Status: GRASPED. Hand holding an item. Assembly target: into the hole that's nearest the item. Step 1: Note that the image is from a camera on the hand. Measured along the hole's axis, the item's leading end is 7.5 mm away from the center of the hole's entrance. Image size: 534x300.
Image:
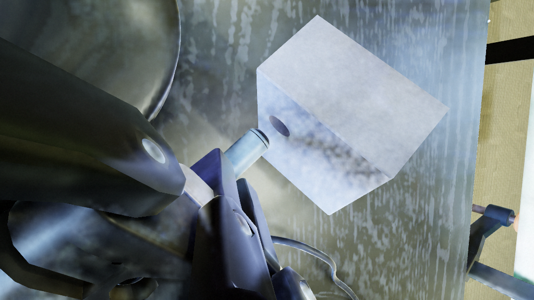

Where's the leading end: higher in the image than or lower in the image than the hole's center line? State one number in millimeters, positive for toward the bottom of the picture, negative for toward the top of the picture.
-1.7
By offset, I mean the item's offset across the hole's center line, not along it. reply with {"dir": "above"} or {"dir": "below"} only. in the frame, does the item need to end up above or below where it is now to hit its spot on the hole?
{"dir": "below"}
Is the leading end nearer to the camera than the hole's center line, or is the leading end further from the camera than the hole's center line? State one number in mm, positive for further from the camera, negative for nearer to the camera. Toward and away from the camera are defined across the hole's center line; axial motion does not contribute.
-4.3
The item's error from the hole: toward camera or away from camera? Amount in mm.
Toward camera, 4.3 mm.
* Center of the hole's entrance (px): [279, 126]
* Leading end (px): [263, 134]
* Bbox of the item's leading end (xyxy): [255, 125, 272, 143]
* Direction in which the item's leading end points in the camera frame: [0.71, -0.67, 0.21]
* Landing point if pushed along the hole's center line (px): [278, 119]
